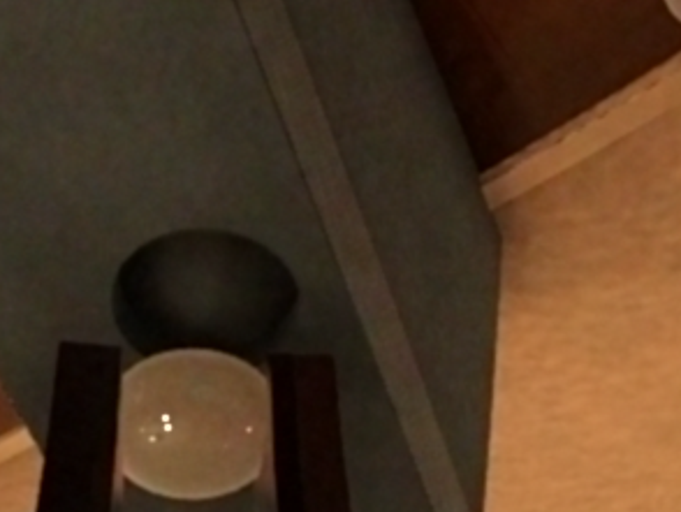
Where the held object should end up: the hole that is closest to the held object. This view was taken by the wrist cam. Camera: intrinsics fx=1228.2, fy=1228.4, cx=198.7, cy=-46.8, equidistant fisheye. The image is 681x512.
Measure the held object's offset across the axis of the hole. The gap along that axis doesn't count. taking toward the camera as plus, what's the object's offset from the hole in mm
-4.0 mm
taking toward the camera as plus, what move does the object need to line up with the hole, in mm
+4.0 mm
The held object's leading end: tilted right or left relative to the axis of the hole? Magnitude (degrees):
4° left
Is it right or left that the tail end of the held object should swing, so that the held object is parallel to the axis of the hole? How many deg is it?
4° left
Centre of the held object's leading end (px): [192, 401]
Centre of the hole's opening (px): [205, 306]
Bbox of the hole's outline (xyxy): [111, 228, 299, 376]
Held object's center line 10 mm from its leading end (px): [191, 463]
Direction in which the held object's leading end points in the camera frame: [0.01, -0.35, 0.93]
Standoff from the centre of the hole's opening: 12.9 mm
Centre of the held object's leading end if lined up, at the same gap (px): [195, 374]
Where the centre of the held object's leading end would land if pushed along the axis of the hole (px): [202, 332]
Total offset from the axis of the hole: 4.0 mm
